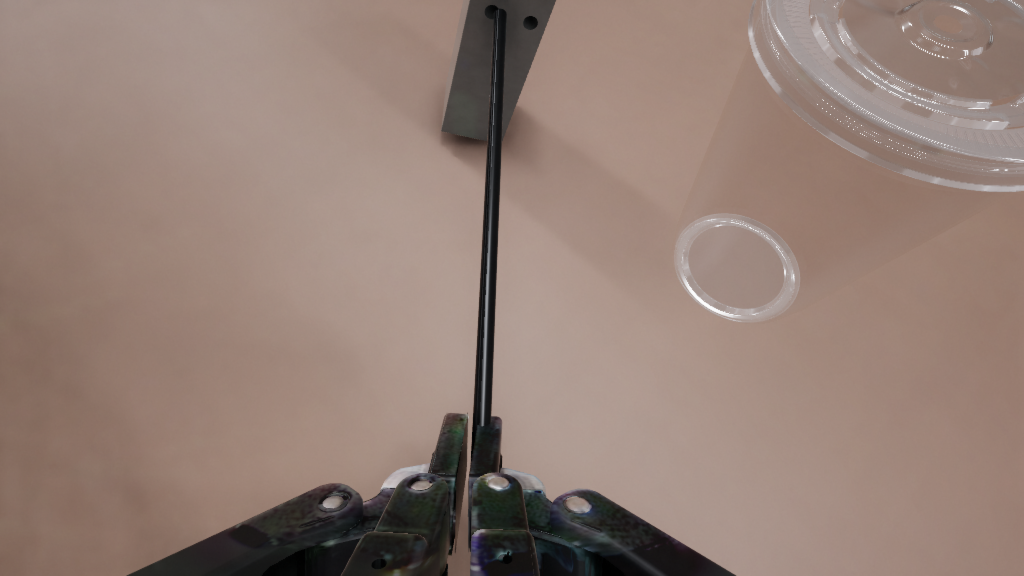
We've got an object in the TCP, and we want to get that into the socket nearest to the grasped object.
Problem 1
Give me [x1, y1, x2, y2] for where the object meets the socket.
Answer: [450, 0, 550, 100]
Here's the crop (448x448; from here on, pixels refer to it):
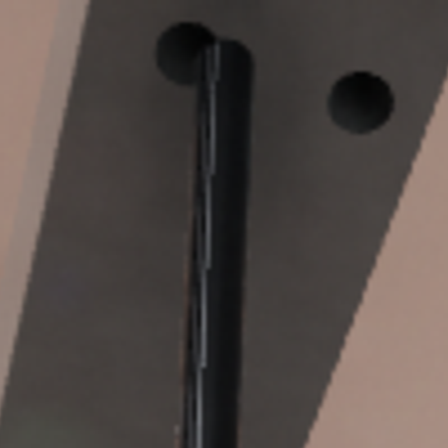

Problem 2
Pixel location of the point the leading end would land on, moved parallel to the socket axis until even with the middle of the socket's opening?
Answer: [226, 25]

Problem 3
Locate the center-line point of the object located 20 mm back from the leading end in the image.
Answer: [218, 213]

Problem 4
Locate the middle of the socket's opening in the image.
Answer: [188, 55]

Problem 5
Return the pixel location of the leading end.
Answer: [225, 64]

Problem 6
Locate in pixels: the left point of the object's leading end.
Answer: [196, 62]

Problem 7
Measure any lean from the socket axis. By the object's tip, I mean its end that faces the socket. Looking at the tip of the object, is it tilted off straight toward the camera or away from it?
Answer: Toward

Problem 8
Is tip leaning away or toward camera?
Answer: toward

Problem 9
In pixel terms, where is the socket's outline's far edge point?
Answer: [187, 87]

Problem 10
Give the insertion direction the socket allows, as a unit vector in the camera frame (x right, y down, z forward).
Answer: [0.01, -0.90, 0.44]

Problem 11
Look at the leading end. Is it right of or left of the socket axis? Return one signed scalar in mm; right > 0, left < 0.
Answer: 3.7

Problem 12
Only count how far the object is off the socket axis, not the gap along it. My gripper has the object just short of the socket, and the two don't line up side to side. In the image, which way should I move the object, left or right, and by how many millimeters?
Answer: Left, 3.7 mm

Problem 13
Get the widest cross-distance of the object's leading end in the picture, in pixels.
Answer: 58

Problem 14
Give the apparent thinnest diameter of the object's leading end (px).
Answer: 51

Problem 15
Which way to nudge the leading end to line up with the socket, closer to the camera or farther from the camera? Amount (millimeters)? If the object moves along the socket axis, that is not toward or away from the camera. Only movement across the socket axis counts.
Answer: 3.4 mm farther

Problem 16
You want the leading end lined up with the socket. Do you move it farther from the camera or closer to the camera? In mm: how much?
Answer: 3.4 mm farther
